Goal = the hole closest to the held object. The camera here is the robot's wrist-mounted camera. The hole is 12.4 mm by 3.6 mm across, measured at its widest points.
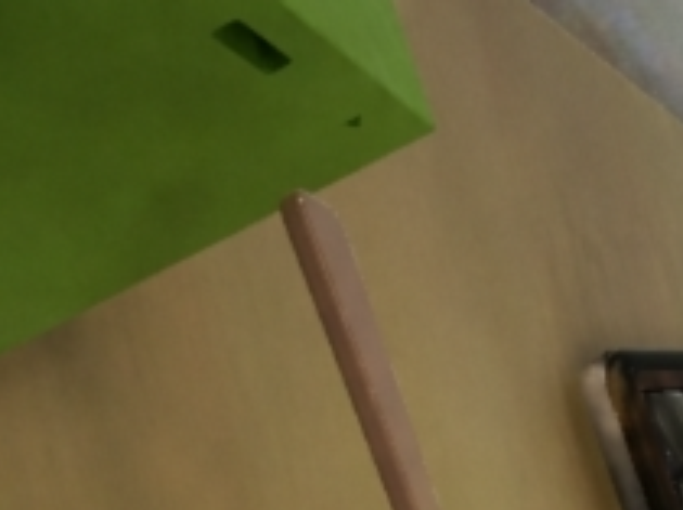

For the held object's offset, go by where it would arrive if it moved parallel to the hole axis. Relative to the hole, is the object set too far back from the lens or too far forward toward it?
Too far back from the lens, 3.3 mm.
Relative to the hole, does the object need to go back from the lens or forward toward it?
Forward toward the lens, 3.3 mm.
